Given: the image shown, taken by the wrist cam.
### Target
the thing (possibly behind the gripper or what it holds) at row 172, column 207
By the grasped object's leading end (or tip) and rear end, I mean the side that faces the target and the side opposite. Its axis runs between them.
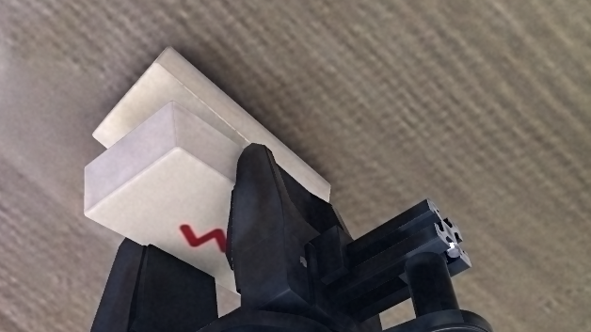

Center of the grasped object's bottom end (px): [214, 189]
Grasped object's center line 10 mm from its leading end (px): [219, 221]
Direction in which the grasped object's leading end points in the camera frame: [-0.06, -0.77, 0.64]
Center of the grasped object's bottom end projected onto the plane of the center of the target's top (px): [225, 161]

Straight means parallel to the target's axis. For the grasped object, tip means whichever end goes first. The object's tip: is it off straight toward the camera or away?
Toward, by 15°.

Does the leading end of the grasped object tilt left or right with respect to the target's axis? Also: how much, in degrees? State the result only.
23 deg left

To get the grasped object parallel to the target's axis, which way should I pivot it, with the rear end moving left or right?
Left

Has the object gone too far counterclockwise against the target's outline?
No

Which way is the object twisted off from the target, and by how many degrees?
Clockwise, 9°

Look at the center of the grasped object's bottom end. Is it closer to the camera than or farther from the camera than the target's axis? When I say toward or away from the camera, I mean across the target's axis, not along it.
Closer

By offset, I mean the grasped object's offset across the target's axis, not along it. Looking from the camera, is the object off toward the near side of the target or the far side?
Near side

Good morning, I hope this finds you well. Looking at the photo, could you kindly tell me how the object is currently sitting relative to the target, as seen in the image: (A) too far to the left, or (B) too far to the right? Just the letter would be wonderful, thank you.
B

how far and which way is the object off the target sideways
3.4 mm right
